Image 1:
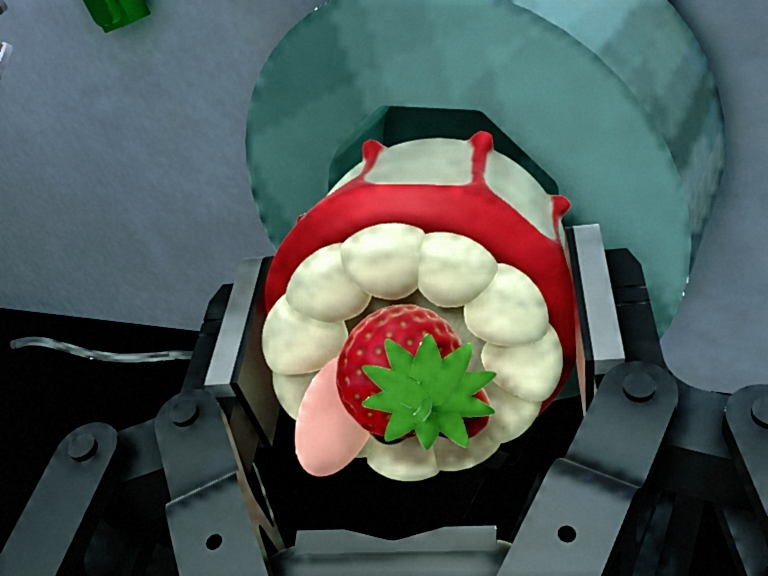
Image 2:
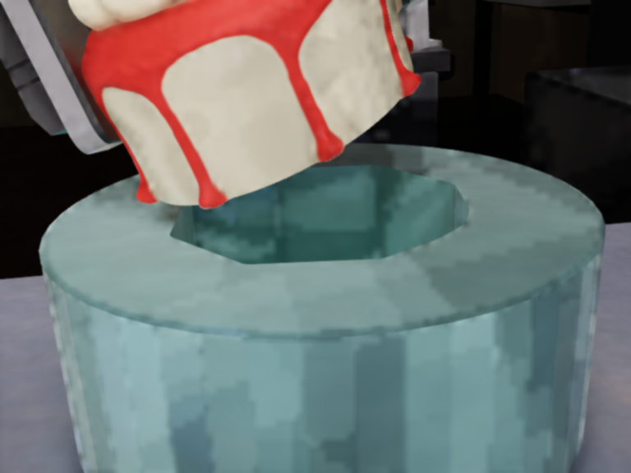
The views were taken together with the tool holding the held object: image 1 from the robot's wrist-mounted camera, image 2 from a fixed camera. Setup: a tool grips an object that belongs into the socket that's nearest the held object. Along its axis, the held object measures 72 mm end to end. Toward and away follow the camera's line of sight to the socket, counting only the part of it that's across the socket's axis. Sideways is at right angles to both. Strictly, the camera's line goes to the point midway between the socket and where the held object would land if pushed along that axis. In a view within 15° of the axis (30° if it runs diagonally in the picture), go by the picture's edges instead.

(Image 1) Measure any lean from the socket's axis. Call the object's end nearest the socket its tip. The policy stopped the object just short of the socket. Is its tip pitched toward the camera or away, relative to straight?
Its tip is pitched away from the camera.
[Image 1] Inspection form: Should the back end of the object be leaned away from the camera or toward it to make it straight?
The back end should be leaned 19° away from the camera.
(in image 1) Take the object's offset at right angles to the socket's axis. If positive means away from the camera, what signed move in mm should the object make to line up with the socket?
+6.2 mm
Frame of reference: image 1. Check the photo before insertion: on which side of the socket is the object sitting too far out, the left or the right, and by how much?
The right, 5.1 mm
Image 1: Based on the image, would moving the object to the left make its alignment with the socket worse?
No
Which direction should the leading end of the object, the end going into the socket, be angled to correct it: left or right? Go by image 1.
right
